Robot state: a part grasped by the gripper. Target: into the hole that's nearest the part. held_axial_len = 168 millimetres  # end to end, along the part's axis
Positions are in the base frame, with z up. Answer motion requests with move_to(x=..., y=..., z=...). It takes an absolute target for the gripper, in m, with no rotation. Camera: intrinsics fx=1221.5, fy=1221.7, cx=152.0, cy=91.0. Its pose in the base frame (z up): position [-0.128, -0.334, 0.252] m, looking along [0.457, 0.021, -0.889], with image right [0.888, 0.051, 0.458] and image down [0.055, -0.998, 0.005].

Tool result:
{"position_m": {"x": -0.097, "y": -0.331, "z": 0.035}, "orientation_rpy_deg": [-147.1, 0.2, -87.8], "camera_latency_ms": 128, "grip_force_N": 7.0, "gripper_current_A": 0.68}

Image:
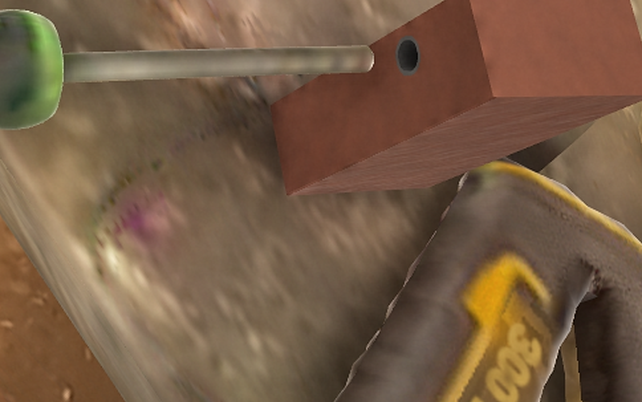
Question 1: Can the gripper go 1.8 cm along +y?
move_to(x=-0.097, y=-0.313, z=0.035)
